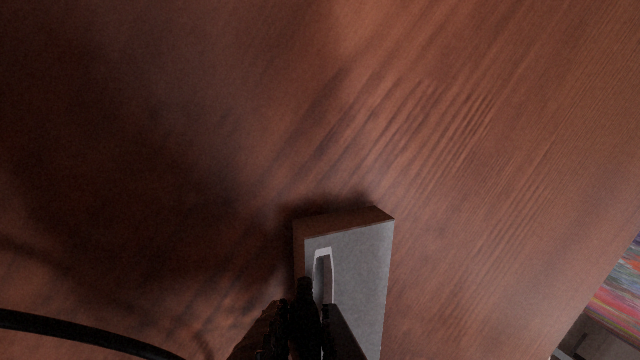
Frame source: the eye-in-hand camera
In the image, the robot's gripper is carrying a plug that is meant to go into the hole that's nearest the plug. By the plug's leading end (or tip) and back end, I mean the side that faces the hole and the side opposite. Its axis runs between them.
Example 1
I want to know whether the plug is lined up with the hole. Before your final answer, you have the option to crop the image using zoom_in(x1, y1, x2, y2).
zoom_in(210, 180, 390, 360)
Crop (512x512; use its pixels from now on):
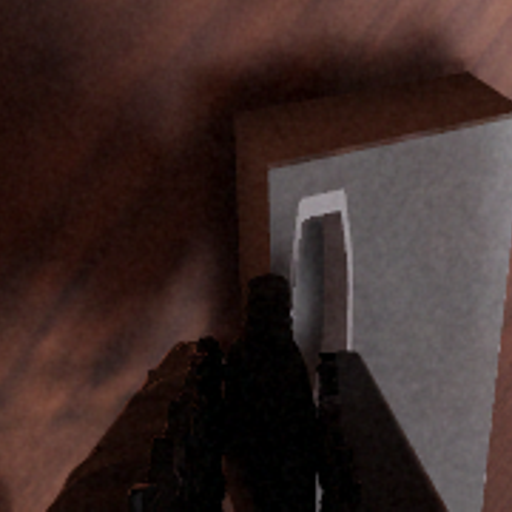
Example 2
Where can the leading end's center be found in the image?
[250, 404]
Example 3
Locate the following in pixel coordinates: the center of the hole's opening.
[321, 341]
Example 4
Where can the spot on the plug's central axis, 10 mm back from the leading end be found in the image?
[274, 458]
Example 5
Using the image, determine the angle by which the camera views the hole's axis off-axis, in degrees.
49
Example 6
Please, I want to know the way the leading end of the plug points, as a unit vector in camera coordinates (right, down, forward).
[-0.38, -0.11, 0.92]
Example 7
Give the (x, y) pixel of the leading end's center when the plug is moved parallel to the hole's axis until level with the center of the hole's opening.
[241, 380]
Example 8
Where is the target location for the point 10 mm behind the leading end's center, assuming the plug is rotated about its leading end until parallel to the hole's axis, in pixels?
[273, 470]
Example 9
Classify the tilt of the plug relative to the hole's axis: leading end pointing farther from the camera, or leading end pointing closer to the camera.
Farther
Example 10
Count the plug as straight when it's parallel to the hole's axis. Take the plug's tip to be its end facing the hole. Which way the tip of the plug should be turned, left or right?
It should be turned to the right.
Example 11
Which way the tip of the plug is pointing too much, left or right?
It points too much to the left.
